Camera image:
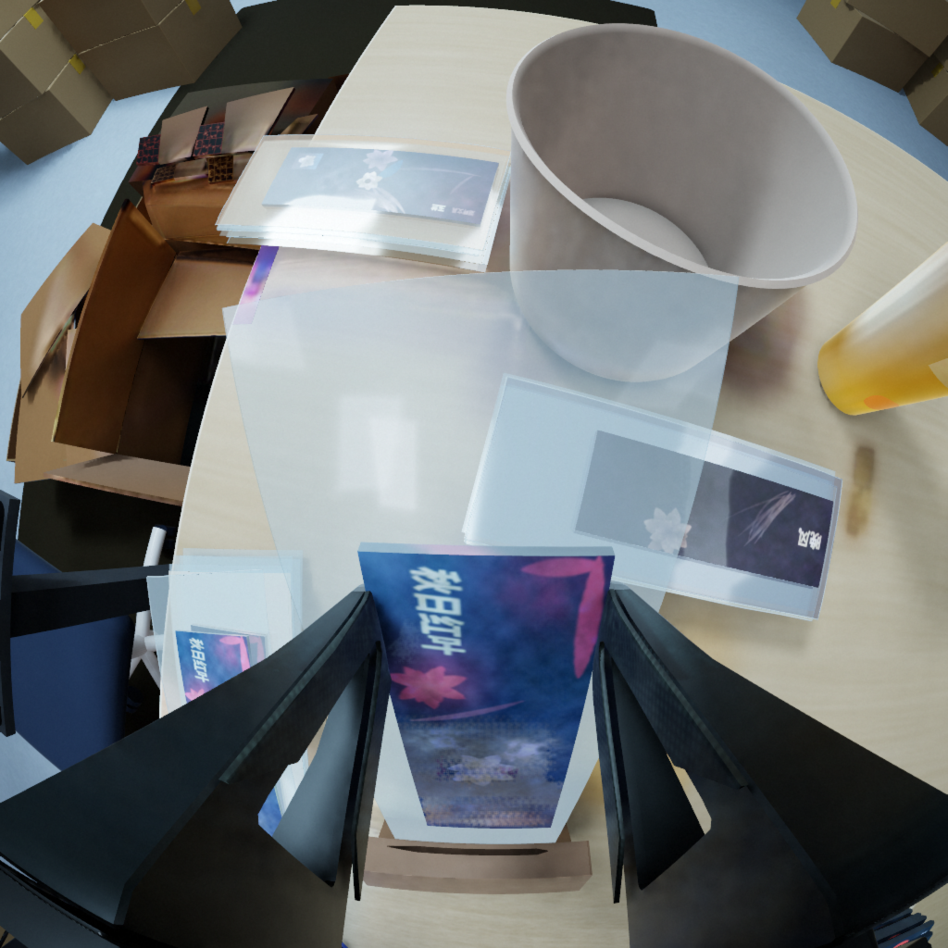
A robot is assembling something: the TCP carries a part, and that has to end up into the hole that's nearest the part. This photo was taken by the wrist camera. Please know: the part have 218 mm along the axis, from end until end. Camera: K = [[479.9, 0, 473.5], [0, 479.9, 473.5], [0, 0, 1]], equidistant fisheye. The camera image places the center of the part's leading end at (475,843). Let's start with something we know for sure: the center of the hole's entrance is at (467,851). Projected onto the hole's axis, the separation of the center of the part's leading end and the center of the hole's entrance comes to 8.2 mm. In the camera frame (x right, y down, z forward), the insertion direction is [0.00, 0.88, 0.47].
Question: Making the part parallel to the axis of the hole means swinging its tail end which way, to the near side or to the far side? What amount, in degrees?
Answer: 0 degrees
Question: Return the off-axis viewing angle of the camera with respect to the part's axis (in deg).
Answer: 18
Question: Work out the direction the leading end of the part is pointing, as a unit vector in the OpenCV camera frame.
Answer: [0.00, 0.88, 0.48]
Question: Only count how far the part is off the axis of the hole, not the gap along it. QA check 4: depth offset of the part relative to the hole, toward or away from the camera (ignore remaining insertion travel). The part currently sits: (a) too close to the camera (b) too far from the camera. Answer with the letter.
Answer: b
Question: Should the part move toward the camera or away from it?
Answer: toward
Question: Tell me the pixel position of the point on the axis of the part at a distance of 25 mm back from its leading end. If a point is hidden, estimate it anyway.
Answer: (475,825)
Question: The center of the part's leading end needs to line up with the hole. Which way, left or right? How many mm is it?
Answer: 3.6 mm left
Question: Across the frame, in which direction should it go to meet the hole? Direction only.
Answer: left
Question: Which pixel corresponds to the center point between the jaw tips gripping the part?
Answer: (487,611)
